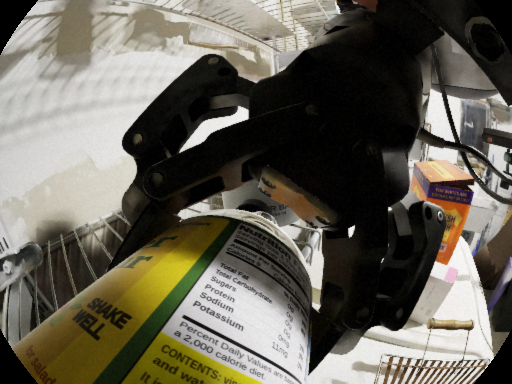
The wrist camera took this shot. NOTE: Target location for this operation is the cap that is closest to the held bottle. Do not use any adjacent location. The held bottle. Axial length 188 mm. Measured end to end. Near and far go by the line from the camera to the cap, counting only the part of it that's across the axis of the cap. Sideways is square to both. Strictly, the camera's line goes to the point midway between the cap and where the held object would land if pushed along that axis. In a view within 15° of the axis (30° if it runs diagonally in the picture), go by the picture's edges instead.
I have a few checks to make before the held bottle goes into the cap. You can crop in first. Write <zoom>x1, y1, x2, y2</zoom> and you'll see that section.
<zoom>170, 160, 350, 340</zoom>
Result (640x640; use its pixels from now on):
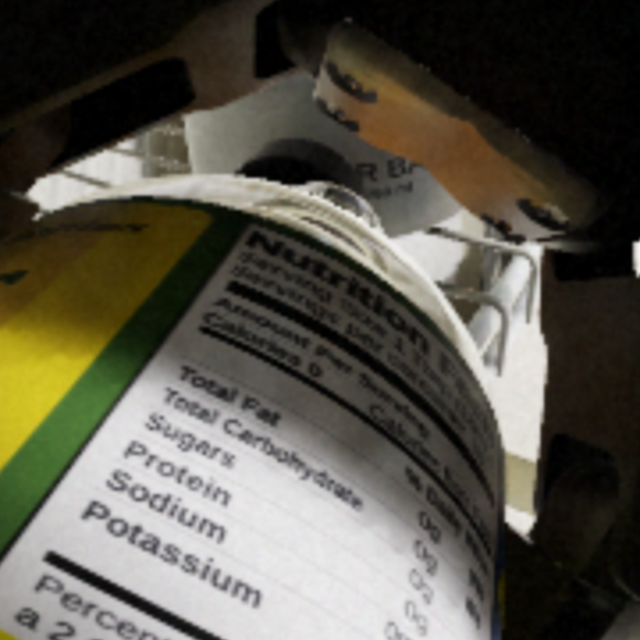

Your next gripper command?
Swing the held bottle's back end 7° further from the camera, pivoting on its leading end. Move the held bottle 8 mm to the left and 4 mm further from the camera. Then guide it straight in.

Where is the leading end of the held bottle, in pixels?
x=323, y=238

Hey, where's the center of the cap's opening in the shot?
x=287, y=221

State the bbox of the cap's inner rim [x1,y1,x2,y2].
[227, 162, 350, 276]

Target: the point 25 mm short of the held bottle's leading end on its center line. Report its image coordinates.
x=291, y=298

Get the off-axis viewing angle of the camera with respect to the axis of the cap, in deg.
35

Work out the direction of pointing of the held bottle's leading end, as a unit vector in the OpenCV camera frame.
[0.24, -0.25, 0.94]

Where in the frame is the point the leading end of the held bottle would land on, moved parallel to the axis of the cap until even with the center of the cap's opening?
x=329, y=226

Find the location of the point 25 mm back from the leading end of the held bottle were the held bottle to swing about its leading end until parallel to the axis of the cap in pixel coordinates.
x=284, y=312
